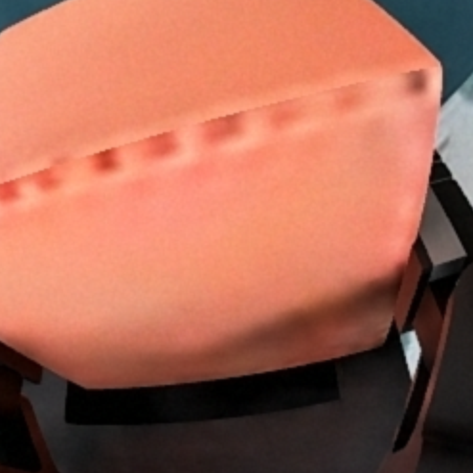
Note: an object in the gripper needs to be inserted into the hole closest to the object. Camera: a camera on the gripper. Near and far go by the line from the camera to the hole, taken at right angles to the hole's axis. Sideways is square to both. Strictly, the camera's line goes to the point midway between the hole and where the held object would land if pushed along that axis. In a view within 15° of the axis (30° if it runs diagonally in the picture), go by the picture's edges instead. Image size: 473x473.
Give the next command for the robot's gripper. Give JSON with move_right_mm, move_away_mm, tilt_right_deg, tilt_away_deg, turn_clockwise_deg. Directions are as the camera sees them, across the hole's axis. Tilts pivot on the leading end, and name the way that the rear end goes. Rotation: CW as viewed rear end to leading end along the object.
{"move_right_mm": -13.0, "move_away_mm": -1.8, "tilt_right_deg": -1, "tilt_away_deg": 0, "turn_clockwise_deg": 0}
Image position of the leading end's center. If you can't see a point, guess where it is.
(216, 260)
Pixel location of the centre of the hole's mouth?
(187, 301)
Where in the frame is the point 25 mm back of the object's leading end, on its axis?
(187, 201)
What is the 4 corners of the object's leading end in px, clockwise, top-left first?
(109, 200), (318, 147), (386, 346), (85, 391)
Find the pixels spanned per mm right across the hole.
3.6
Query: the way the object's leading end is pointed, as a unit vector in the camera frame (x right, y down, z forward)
[0.31, 0.66, 0.69]
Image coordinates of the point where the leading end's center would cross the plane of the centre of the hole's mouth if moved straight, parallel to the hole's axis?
(222, 271)
